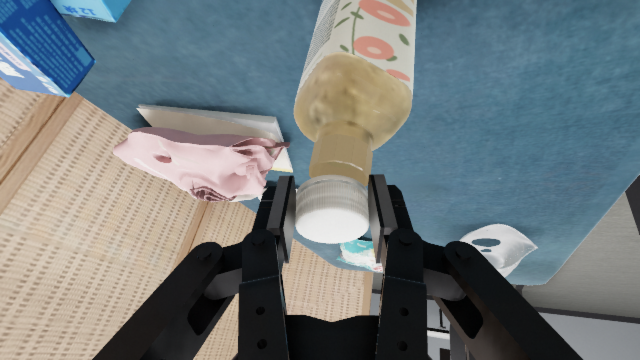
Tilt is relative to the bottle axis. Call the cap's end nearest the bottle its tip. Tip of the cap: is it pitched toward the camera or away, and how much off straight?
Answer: Away, 10°
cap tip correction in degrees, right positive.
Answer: 9
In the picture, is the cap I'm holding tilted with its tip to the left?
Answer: Yes
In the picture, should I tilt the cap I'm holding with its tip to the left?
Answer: No
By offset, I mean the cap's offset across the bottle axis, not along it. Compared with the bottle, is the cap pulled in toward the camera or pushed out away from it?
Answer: Pushed out
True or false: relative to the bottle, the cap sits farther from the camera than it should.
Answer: True
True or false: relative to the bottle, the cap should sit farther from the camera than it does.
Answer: False
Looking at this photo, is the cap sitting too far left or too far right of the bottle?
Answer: It's sitting too far left.
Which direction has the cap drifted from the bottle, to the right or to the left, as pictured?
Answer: It has drifted to the left.
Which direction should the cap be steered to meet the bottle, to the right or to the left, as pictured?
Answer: It should be steered to the right.
